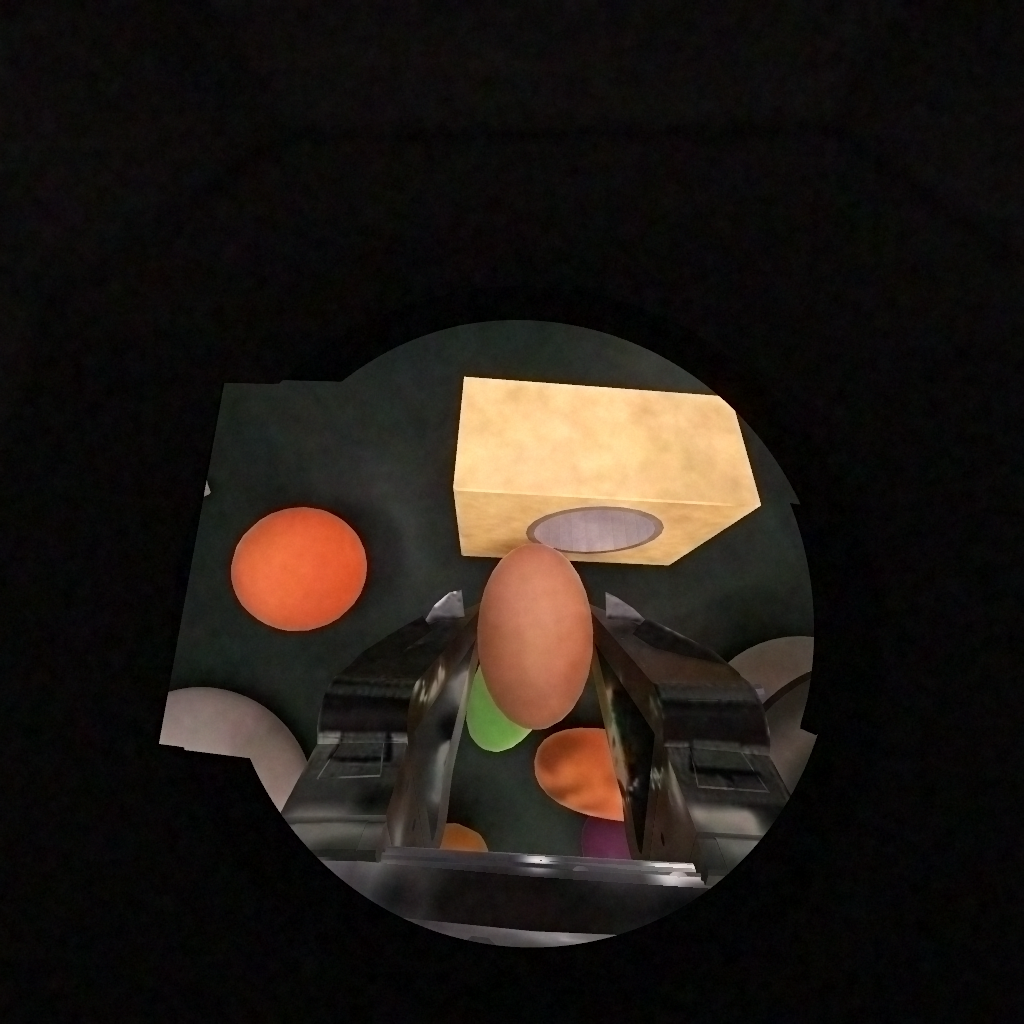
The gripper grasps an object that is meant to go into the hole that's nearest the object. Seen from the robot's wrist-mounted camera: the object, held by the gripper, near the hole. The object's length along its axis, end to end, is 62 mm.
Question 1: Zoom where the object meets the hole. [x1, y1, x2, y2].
[300, 310, 760, 770]
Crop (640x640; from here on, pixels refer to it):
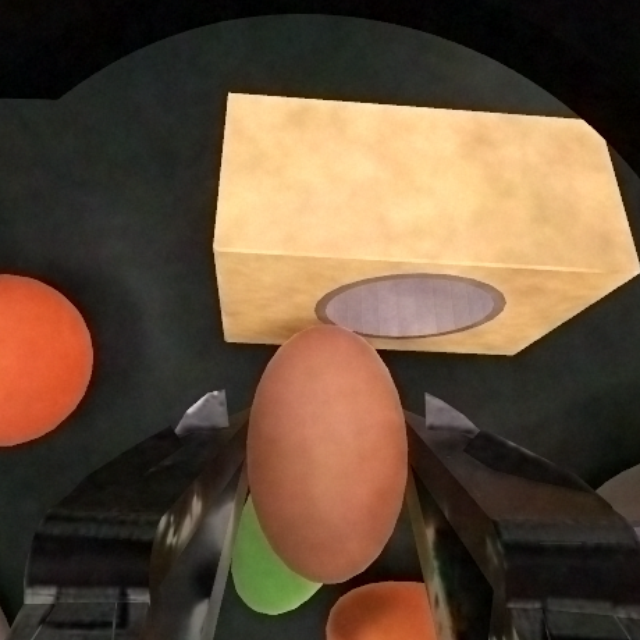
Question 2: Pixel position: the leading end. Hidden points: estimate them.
[326, 325]
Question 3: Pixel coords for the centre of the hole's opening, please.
[407, 311]
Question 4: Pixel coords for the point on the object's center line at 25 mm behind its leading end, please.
[327, 421]
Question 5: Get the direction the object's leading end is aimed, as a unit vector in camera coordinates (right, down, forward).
[0.01, -0.95, 0.30]
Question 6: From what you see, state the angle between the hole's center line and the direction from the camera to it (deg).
69
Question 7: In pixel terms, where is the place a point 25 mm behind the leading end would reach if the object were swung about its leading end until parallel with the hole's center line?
[327, 419]
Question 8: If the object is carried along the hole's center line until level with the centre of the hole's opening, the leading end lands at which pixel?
[326, 312]
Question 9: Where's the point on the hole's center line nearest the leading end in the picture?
[408, 324]
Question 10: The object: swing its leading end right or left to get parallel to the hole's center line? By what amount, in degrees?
0 deg
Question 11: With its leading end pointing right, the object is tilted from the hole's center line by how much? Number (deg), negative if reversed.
0
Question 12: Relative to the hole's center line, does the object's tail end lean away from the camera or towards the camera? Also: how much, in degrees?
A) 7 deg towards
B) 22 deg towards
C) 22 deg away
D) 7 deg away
D
